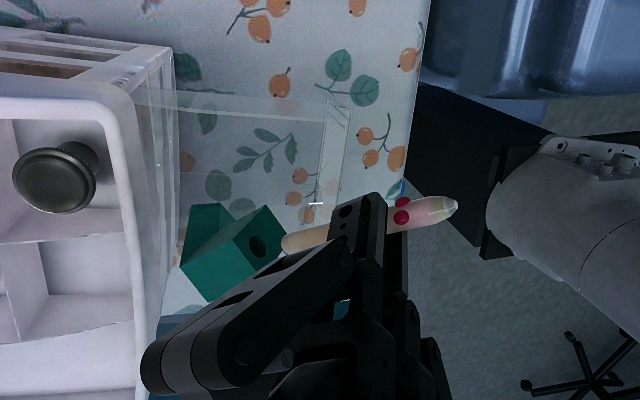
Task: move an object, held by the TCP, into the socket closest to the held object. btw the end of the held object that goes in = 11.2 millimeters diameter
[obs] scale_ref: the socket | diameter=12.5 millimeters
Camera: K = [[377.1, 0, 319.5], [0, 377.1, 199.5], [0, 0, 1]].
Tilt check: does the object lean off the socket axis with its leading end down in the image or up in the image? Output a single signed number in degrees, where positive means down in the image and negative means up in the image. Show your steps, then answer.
Leading end at (284, 245)
50 mm back along its center line: (364, 226)
If it were straight, that would be at (363, 207)
The difference has a component of 16.1 px down in the image
At about 2.21 px/mm, that's 16.1 / 2.21 = 7.3 mm
Its back end leans asin(7.3 / 50) = 8° that way, so its leading end points up in the image
Answer: -8

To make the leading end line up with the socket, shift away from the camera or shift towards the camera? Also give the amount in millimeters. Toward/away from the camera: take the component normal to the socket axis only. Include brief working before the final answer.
Leading end at (284, 245), socket at (257, 246)
Gap along the axis ≈ 14.8 mm
Pushed straight in, it lands at (263, 254)
Its miss has a component of 2.3 px away from the camera
Scale that way ≈ 1.21 px/mm
Offset = 2.3 / 1.21 = 1.9 mm
Answer: Towards, 1.9 mm

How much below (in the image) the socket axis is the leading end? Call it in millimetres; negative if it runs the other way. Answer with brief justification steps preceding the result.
Leading end at (284, 245), socket at (257, 246)
Gap along the axis ≈ 14.8 mm
Pushed straight in, it lands at (263, 254)
Its miss has a component of 9.7 px down in the image
Scale that way ≈ 1.85 px/mm
Offset = 9.7 / 1.85 = 5.2 mm
Answer: 5.2

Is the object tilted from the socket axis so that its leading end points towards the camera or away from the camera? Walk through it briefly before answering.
If it were straight, the object would be seen about 54° from end-on
It's seen about 47° from end-on
Its back end leans 54 - 47 = 7° towards the camera, so its leading end points away from the camera
Answer: Away
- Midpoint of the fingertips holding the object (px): (371, 227)
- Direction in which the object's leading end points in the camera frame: [-0.77, 0.24, 0.59]
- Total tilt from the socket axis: 11°
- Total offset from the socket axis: 5.6 mm
